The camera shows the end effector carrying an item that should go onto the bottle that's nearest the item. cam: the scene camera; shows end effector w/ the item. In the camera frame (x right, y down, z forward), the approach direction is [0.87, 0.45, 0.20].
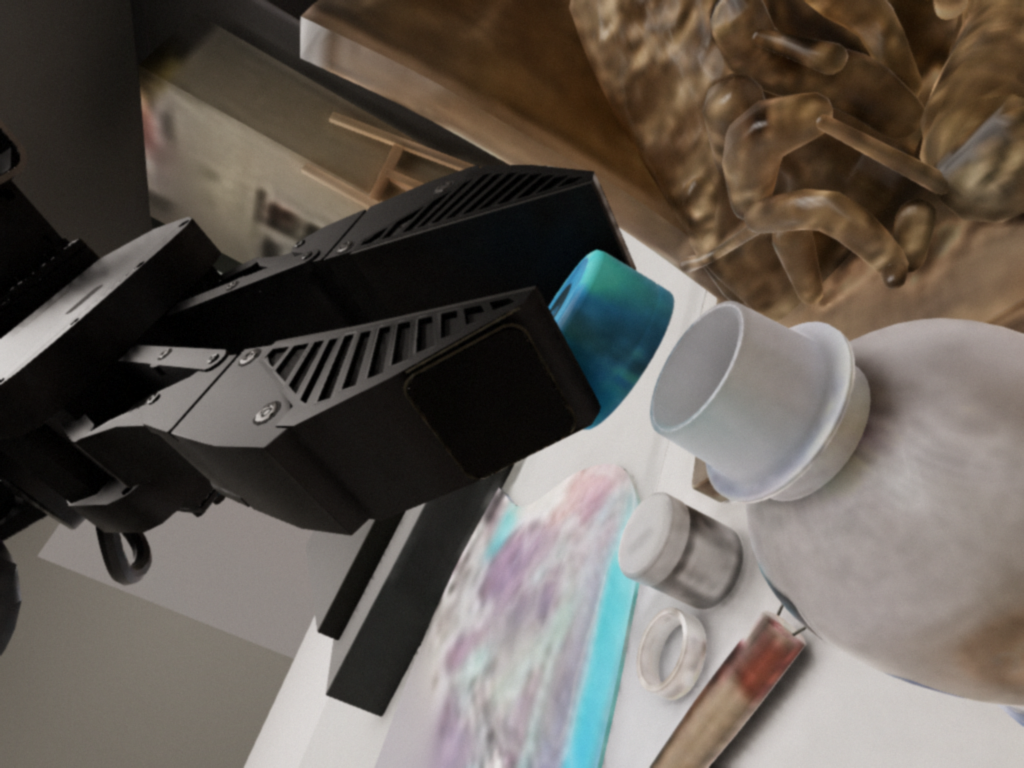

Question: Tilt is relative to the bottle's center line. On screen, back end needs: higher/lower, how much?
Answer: Lower, 3°

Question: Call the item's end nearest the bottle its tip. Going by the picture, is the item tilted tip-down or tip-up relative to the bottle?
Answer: tip-down

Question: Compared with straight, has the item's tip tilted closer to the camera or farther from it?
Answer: Closer to the camera.

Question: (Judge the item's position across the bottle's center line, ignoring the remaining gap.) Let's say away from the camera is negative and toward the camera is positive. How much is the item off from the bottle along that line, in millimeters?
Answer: -19 mm

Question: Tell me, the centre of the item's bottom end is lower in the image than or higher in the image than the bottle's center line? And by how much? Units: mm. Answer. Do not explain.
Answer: lower, 5 mm

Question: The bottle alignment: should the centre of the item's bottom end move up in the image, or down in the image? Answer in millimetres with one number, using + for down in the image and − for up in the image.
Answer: -5

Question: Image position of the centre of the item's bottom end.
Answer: (625, 361)

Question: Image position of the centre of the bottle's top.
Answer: (694, 367)

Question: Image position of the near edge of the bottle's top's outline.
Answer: (726, 383)

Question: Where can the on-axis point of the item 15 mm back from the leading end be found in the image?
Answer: (560, 320)

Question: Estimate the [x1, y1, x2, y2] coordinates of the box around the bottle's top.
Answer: [649, 300, 746, 436]

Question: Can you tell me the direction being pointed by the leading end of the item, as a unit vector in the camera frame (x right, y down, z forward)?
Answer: [0.85, 0.52, 0.11]

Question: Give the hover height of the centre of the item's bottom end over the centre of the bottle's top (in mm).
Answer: 4 mm

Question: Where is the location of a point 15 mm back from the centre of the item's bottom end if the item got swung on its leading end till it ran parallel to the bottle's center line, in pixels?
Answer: (558, 325)

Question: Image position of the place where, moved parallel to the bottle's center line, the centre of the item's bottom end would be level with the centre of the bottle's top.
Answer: (644, 371)
